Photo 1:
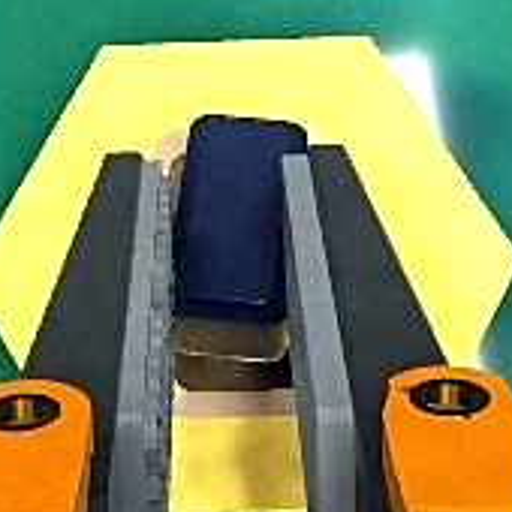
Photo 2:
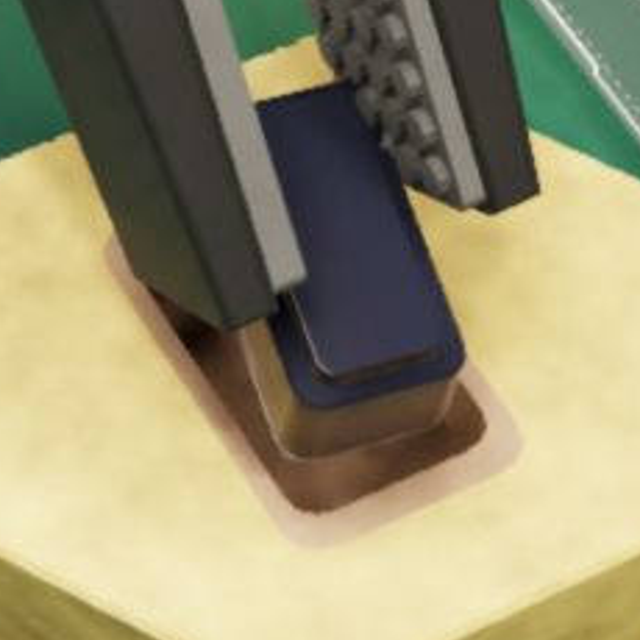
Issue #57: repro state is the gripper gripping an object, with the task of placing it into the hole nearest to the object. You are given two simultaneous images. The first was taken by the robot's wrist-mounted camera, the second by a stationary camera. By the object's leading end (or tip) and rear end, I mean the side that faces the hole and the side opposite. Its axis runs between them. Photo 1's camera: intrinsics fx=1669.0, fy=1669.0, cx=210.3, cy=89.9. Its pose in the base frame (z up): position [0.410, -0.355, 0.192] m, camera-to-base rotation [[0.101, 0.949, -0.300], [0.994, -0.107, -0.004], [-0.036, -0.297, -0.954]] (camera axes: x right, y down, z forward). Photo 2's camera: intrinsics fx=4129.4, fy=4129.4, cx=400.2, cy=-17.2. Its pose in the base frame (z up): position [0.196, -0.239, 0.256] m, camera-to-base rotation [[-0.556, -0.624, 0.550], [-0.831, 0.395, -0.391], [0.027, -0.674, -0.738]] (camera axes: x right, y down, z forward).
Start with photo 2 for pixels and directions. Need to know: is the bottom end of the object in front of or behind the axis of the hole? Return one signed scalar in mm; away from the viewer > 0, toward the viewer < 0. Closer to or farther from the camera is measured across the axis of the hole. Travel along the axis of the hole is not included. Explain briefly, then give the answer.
Leading end at (315, 300), hole at (309, 345)
Gap along the axis ≈ 5.9 mm
Pushed straight in, it lands at (314, 344)
Its miss has a component of 0.4 px away from the viewer
Scale that way ≈ 9.68 px/mm
Offset = 0.4 / 9.68 = 0.0 mm
Answer: 0.0
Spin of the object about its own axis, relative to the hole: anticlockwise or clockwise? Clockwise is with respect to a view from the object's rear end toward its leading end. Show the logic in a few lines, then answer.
Across its leading end, its midline runs from (231, 322) to (398, 278)
Matched to the hole, that would run from (236, 334) to (392, 266)
So it's rolled about 9° clockwise
Answer: Clockwise
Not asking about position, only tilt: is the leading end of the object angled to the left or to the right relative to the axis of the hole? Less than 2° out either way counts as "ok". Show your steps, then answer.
Leading end at (315, 300)
10 mm back along its center line: (330, 246)
If it were straight, that would be at (316, 222)
The difference has a component of 14.8 px to the right
At about 12.6 px/mm, that's 14.8 / 12.6 = 1.2 mm
Its rear end leans asin(1.2 / 10) = 7° that way, so its leading end points to the left
Answer: Left
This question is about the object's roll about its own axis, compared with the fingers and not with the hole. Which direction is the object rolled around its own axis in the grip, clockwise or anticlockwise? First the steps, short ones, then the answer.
Across its leading end, its midline runs from (231, 322) to (398, 278)
Square in the fingers, that would run from (236, 334) to (392, 266)
So it's rolled about 9° clockwise
Answer: Clockwise
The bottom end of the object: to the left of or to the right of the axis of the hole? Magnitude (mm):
Right, 0.4 mm
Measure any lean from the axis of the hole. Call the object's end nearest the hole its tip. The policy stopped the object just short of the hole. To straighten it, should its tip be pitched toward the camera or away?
Its tip should be pitched toward the camera.
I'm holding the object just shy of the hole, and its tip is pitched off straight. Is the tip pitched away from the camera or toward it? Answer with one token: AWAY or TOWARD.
AWAY
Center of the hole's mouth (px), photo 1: (242, 267)
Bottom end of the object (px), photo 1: (239, 256)
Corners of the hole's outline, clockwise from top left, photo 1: (168, 151), (309, 146), (321, 388), (173, 393)
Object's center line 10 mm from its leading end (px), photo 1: (237, 219)
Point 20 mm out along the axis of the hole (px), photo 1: (239, 232)
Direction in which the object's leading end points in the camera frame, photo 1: [0.04, 0.52, 0.85]
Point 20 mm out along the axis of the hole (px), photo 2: (312, 190)
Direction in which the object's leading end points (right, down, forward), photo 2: [-0.14, 0.49, 0.86]
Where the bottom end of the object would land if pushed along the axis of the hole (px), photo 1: (240, 266)
